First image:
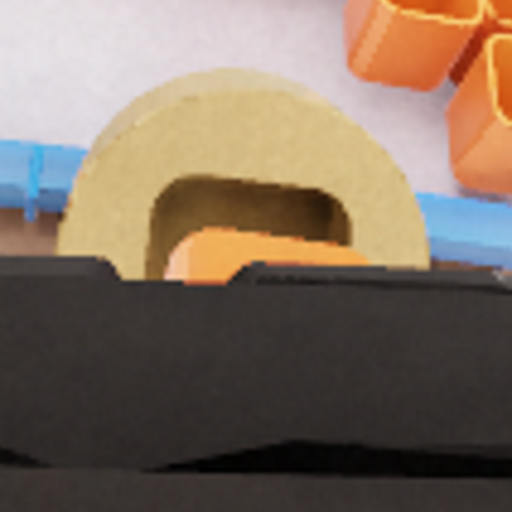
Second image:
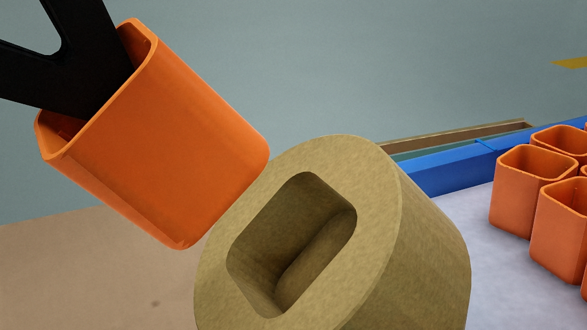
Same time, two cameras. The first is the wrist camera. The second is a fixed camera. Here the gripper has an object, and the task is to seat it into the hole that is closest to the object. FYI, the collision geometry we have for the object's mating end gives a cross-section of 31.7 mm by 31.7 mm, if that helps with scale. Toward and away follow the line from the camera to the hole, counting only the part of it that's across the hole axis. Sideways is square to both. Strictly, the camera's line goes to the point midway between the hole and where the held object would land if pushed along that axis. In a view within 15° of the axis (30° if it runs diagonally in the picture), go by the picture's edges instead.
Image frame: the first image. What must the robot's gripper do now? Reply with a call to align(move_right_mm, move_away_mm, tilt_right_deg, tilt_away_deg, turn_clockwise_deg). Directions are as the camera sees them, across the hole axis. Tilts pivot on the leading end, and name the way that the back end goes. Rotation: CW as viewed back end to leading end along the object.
align(-0.4, -0.4, 0, 2, -1)

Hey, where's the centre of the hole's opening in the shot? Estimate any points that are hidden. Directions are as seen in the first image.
[244, 279]

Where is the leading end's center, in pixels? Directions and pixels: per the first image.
[263, 336]

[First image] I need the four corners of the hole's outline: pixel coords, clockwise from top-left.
[155, 169], [358, 193], [326, 382], [133, 361]

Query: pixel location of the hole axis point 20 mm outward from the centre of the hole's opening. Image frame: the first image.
[254, 315]

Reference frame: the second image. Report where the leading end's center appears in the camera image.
[209, 180]

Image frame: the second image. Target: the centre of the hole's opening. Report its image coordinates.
[287, 240]

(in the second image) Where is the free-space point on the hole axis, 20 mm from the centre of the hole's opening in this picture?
[235, 199]

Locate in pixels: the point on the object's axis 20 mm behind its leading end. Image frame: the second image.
[145, 128]

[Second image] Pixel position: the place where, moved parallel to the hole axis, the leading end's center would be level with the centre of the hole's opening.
[287, 241]

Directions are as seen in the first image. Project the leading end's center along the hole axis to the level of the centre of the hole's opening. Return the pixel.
[247, 280]
